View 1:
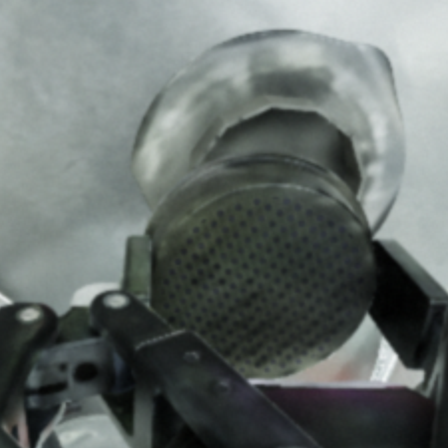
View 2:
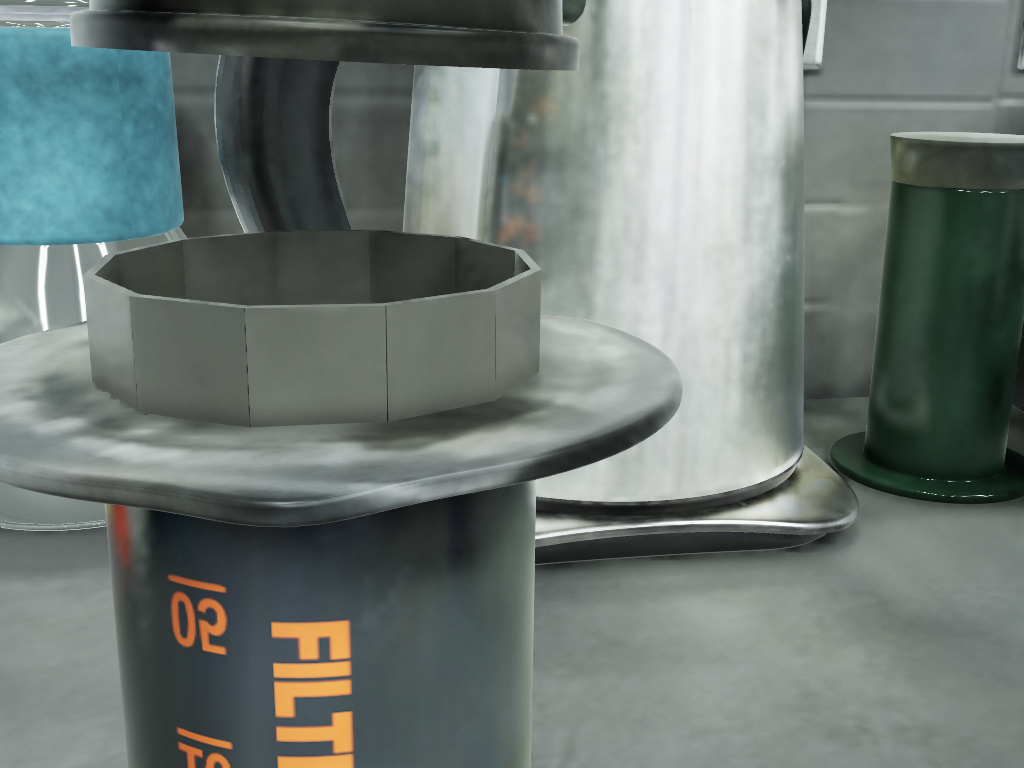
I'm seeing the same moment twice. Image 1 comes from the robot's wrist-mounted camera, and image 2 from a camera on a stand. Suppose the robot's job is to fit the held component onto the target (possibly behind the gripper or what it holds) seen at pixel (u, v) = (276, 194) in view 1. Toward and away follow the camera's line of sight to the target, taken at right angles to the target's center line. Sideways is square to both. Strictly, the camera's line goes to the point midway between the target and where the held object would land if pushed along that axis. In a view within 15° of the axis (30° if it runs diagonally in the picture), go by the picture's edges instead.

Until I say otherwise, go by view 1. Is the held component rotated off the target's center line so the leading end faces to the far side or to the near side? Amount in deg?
far side, 1°

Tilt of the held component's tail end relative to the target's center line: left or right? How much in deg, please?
left, 1°

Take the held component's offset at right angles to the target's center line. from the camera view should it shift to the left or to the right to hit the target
to the right

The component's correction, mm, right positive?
17.8 mm

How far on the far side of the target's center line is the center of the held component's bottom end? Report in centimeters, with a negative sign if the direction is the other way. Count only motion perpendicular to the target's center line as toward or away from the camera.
0.51

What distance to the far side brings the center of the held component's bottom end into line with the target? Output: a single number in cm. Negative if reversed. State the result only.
-0.51
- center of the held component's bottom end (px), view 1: (252, 263)
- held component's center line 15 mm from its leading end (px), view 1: (260, 287)
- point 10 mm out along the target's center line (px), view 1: (283, 204)
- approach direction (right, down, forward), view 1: [-0.04, -0.50, 0.86]
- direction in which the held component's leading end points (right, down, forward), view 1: [-0.01, -0.50, 0.87]
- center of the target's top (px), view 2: (318, 261)
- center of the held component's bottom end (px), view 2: (332, 61)
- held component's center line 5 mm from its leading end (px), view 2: (332, 26)
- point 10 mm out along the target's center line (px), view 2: (316, 191)
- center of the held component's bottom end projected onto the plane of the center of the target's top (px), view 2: (337, 241)
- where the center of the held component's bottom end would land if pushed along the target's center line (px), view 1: (237, 228)

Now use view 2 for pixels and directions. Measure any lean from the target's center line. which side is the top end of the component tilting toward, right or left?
right

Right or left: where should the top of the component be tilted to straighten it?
left
